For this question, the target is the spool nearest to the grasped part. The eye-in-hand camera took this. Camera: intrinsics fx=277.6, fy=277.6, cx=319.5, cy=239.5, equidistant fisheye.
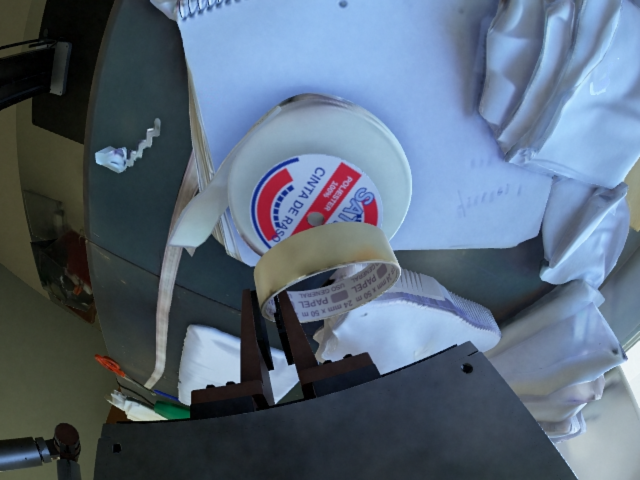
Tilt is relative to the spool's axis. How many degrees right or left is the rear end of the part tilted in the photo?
17.0° right.
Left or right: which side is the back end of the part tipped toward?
Right
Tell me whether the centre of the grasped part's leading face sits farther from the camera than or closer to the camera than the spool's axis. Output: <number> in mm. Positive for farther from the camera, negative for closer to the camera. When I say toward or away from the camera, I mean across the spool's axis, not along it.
+18.7
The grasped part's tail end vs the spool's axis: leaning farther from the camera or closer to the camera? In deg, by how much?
Farther, 21.2°
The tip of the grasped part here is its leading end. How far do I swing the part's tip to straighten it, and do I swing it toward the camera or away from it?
21.2°, away from the camera
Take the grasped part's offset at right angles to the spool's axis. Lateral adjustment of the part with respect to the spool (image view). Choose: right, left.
Left
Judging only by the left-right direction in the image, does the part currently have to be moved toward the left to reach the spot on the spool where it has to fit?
Yes
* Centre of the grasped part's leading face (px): [322, 263]
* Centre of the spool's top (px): [316, 219]
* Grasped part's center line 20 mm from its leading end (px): [332, 294]
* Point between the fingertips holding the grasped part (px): [267, 304]
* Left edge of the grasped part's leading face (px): [254, 279]
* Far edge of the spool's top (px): [314, 270]
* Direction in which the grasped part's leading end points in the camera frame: [-0.27, -0.82, 0.51]
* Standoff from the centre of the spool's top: 18.0 mm
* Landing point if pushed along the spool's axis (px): [322, 244]
